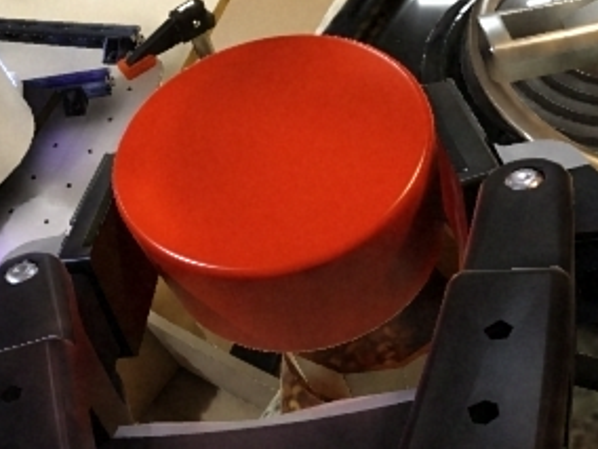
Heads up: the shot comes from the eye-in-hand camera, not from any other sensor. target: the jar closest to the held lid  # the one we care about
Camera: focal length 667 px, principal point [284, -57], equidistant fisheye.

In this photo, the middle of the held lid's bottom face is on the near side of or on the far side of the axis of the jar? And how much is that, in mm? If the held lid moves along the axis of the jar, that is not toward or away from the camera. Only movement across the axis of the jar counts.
Near side, 3 mm
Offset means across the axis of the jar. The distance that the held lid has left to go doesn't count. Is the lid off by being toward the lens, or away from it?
Toward the lens, 3 mm.
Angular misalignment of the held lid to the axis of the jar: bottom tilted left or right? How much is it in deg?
Right, 1°
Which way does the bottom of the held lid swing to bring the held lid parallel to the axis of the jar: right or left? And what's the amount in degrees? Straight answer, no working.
Left, 1°
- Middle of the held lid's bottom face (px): [300, 230]
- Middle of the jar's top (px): [366, 279]
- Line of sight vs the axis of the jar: 30°
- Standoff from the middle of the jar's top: 32 mm
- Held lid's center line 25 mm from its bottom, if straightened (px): [272, 149]
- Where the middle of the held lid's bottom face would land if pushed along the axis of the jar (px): [327, 303]
